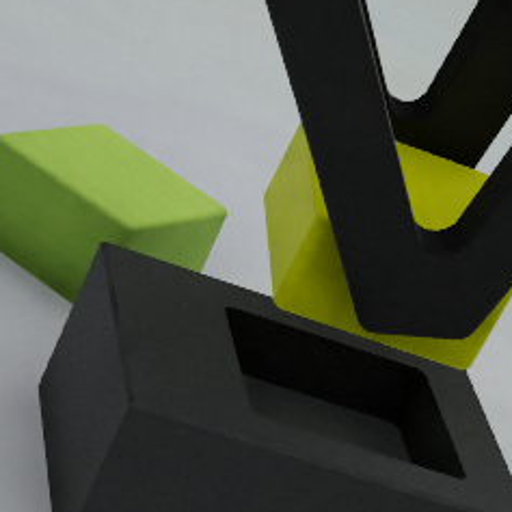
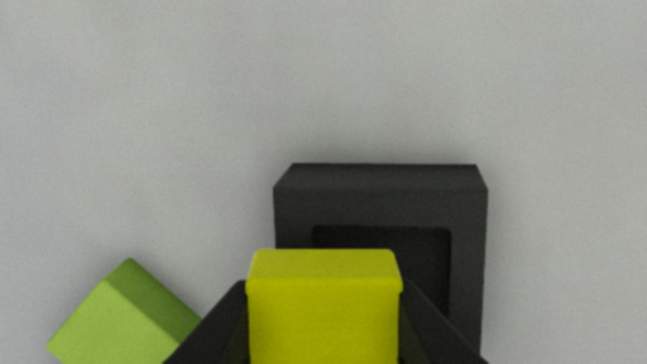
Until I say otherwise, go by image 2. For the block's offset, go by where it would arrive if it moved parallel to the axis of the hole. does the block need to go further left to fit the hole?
no

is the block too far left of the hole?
yes

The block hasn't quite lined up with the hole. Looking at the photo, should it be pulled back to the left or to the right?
It should be pulled back to the right.

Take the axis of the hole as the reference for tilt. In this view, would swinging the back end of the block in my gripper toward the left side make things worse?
No

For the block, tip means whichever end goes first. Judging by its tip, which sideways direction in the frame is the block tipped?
Left

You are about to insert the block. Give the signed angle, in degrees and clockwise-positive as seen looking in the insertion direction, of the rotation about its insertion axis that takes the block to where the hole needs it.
-2°

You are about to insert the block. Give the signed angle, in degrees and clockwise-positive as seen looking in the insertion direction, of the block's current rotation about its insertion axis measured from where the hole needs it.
+2°

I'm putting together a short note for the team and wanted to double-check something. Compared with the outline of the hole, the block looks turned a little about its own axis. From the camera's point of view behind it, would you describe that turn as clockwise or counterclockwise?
Clockwise

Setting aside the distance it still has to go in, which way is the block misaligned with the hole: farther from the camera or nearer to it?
Farther

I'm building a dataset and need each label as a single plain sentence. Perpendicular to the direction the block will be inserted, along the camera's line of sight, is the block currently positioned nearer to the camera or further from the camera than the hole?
It is positioned further from the camera.

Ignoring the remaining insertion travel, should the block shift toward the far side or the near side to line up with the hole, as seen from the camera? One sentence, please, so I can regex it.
It should shift toward the near side.
